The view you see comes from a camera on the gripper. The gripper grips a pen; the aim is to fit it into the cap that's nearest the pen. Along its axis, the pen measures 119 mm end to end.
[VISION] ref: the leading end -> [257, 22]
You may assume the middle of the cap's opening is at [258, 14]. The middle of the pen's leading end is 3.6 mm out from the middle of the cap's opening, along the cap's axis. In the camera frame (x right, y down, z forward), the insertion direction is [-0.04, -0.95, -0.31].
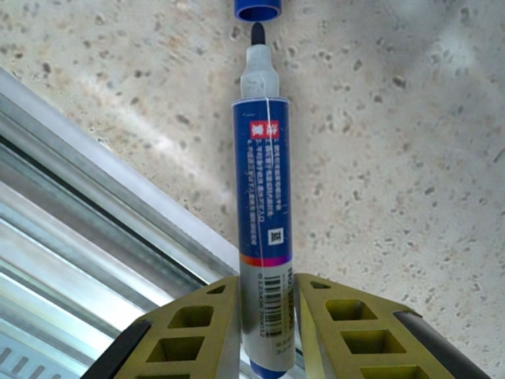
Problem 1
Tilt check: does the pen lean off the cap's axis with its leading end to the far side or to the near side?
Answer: far side

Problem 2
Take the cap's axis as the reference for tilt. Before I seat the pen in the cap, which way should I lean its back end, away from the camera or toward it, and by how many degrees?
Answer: Away from the camera, by 10 degrees.

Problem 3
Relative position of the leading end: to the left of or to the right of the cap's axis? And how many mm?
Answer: left, 0.3 mm

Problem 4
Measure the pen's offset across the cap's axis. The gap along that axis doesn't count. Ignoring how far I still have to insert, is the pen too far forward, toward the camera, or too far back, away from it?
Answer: It's too far forward.

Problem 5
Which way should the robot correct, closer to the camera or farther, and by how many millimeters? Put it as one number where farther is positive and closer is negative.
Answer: +5.0 mm

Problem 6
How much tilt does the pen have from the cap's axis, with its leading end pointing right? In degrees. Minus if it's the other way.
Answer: 0
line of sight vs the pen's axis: 64°
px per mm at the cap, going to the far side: 1.2
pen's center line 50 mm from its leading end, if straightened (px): [261, 178]
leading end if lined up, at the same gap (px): [258, 27]
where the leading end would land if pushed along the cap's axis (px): [257, 8]
